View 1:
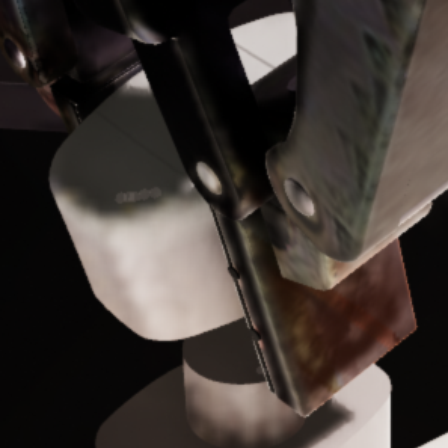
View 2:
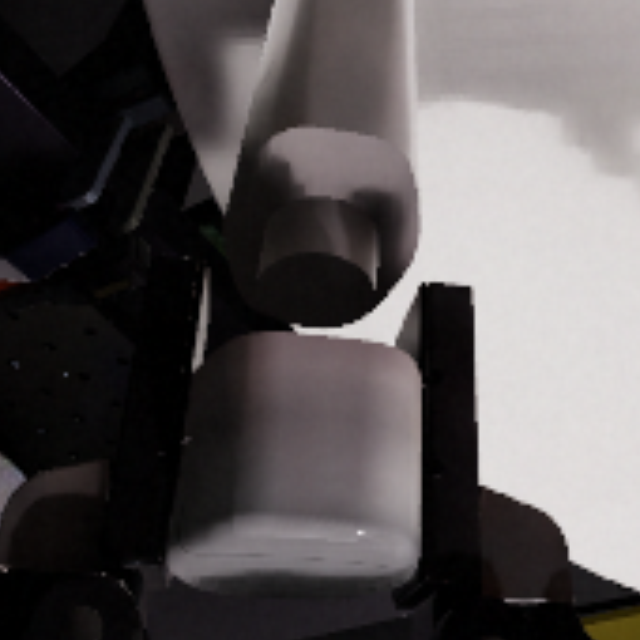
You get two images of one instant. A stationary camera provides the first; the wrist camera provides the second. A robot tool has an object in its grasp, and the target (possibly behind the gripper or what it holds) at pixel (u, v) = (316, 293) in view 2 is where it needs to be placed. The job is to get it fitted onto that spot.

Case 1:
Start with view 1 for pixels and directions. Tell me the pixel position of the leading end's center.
x=248, y=226
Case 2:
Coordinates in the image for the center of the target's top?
x=244, y=346
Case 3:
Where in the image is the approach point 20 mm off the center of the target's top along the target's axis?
x=240, y=226
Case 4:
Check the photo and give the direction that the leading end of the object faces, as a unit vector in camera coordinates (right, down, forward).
[0.22, 0.72, 0.66]
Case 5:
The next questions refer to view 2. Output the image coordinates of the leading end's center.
x=303, y=397
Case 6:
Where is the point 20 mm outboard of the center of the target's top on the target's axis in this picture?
x=306, y=411
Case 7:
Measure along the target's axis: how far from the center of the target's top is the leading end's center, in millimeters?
19 mm
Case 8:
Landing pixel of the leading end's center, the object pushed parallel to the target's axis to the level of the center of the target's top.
x=313, y=285
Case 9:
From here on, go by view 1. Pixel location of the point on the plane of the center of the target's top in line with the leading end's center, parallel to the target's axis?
x=251, y=340
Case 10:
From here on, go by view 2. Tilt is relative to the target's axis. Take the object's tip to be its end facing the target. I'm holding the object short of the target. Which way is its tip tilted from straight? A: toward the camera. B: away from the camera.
A
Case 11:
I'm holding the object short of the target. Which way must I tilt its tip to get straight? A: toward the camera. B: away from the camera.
B
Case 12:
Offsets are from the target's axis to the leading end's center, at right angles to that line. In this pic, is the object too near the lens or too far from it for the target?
Too near
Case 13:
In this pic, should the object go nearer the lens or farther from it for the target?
Farther
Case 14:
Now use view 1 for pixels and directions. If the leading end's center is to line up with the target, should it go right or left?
left
